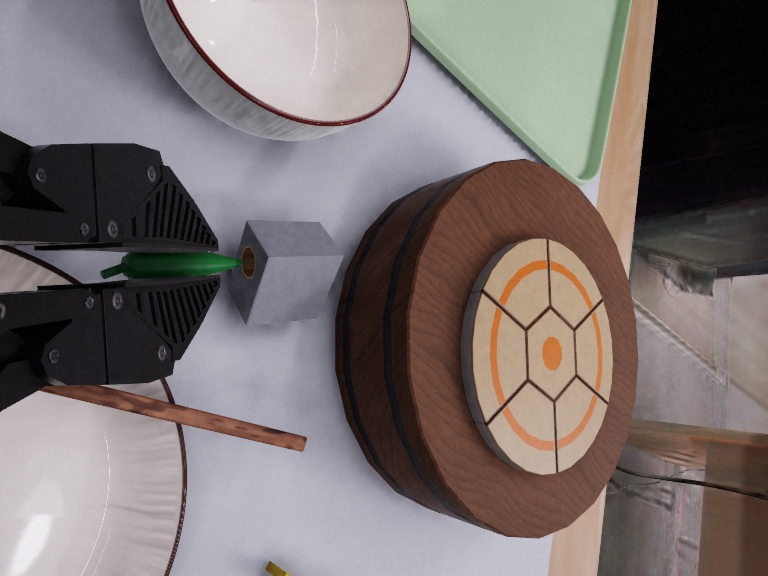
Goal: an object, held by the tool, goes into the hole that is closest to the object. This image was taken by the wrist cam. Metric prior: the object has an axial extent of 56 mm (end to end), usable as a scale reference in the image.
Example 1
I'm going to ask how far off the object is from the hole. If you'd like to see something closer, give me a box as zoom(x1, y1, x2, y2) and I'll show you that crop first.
zoom(140, 200, 300, 360)
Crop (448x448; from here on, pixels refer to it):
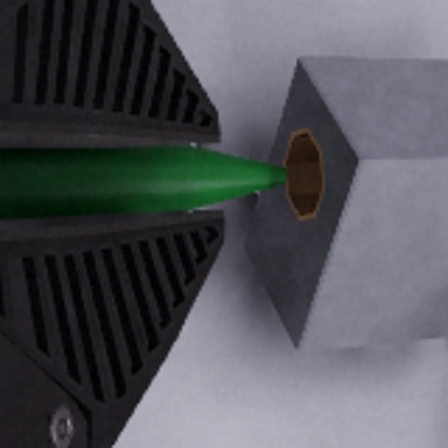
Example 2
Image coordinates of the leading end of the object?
[282, 175]
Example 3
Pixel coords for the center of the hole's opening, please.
[303, 174]
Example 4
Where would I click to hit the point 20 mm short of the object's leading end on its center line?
[160, 178]
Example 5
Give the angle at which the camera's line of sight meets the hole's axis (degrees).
65.6
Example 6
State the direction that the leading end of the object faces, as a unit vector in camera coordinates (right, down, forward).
[0.68, -0.06, 0.73]
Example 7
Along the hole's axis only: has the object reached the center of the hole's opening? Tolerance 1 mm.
No
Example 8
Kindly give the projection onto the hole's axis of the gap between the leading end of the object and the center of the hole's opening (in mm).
3.6
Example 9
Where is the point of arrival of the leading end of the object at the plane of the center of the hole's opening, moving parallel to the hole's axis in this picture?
[305, 174]
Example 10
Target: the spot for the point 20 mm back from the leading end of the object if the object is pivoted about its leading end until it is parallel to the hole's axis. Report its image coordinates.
[151, 178]
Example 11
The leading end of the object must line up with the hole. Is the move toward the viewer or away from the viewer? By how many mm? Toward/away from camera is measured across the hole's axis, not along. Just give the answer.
0.6 mm away
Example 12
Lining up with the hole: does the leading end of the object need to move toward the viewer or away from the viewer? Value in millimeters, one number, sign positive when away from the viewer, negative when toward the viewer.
+0.6
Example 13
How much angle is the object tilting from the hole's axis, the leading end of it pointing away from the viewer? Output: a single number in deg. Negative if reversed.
+8.5
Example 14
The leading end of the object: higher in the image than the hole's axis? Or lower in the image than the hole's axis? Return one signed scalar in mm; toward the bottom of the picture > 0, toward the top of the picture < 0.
0.0
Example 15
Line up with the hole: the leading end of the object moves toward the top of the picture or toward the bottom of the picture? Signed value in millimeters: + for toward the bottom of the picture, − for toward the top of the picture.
0.0
